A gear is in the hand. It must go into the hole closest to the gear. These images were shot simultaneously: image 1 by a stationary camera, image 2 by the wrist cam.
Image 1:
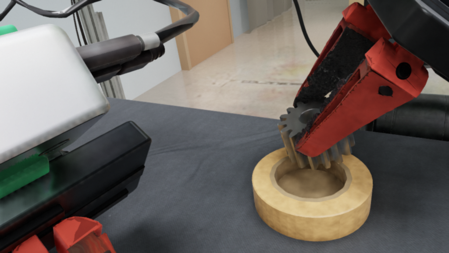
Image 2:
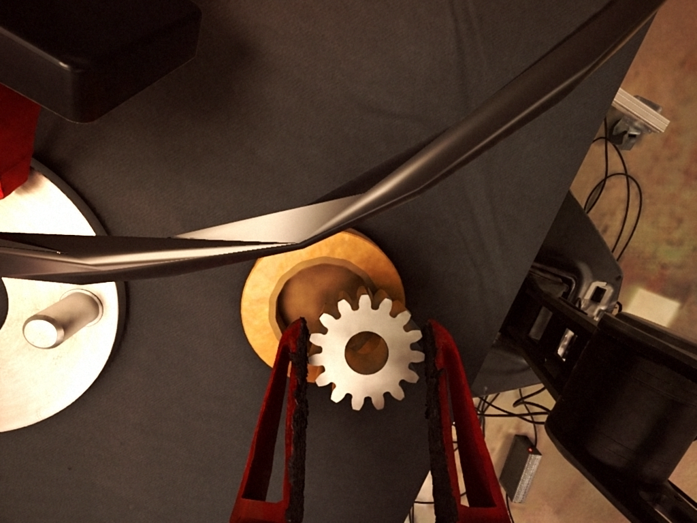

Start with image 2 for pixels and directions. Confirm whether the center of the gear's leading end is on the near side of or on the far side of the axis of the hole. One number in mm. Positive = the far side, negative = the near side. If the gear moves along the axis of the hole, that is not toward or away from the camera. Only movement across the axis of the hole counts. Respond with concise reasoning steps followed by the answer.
Image 2: leading end at [363, 335], hole at [325, 311]
Image 1: leading end at [319, 147], hole at [309, 174]
Let g be the gap along the axis, d the offset away from image 2's camera, and s the offset to the right in image 2
s ≈ 13.4 mm
In image 2 it looks 12.5 mm out along the axis: 0.39 g + 0.92 d - 0.1 s = 12.5
In image 1 it looks 17.7 mm out along the axis: 0.79 g + 0.17 d + 0.59 s = 17.7
Solving: g = 10.1 mm, d = 10.8 mm
Final answer: 10.8
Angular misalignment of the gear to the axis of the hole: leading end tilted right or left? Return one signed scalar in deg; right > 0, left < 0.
3
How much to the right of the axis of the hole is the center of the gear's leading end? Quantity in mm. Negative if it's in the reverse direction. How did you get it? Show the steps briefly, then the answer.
Leading end at [363, 335], hole at [325, 311]
Gap along the axis ≈ 10.1 mm
Pushed straight in, it lands at [359, 325]
Its miss has a component of 30.1 px right
Scale that way ≈ 2.25 px/mm
Offset = 30.1 / 2.25 = 13.4 mm
Final answer: 13.4
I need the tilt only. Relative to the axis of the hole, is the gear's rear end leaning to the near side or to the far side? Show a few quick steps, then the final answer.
If it were straight, the gear would be seen about 28° from end-on
It's seen about 14° from end-on
Its rear end leans 28 - 14 = 14° to the near side, so its leading end points to the far side
Final answer: Near side
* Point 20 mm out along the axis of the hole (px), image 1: [309, 147]
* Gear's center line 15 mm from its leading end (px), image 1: [315, 129]
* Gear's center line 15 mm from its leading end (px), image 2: [364, 345]
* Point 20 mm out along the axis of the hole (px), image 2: [328, 331]
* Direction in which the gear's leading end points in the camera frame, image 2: [-0.01, -0.04, 1.00]
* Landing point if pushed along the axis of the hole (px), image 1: [319, 160]
